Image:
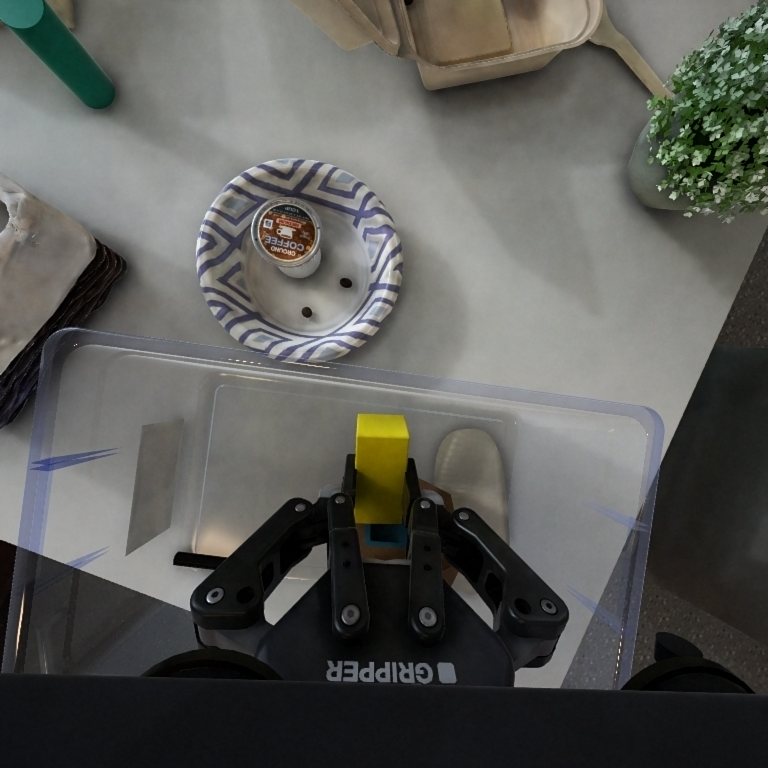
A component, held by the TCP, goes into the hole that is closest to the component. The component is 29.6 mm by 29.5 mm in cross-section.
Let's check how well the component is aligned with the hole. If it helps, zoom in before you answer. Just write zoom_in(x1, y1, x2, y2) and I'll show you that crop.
zoom_in(260, 380, 450, 570)
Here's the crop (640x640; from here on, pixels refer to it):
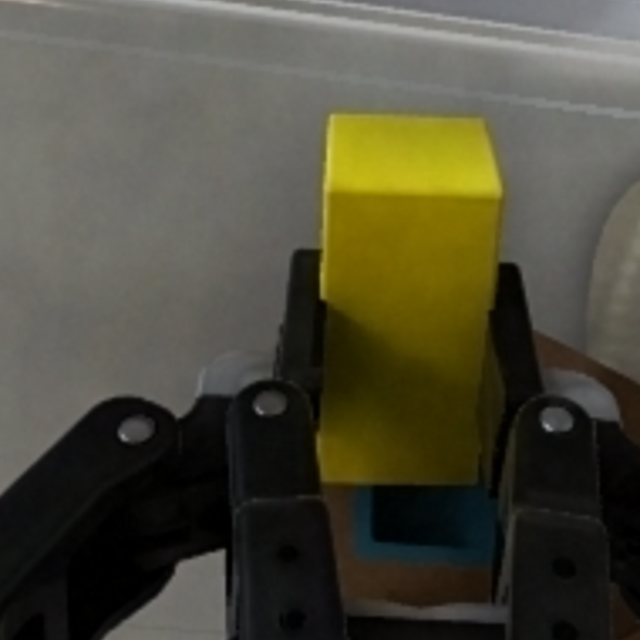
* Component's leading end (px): [393, 431]
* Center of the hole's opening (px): [461, 464]
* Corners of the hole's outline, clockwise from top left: [374, 384], [538, 398], [559, 554], [371, 542]
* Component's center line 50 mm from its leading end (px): [408, 200]
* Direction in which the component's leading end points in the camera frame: [-0.06, 0.94, 0.33]
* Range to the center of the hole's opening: 23.7 cm
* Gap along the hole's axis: 7.7 mm
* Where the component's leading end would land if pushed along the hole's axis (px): [388, 456]
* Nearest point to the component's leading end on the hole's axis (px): [467, 440]
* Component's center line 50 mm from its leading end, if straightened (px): [432, 242]

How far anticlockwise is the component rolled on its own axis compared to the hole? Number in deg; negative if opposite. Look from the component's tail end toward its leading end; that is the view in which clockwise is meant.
0

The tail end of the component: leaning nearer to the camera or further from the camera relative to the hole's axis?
Further

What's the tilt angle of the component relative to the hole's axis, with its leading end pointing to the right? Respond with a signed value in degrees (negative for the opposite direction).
7

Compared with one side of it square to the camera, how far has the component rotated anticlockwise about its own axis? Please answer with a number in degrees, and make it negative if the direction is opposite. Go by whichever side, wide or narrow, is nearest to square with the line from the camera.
4
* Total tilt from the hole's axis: 14 degrees
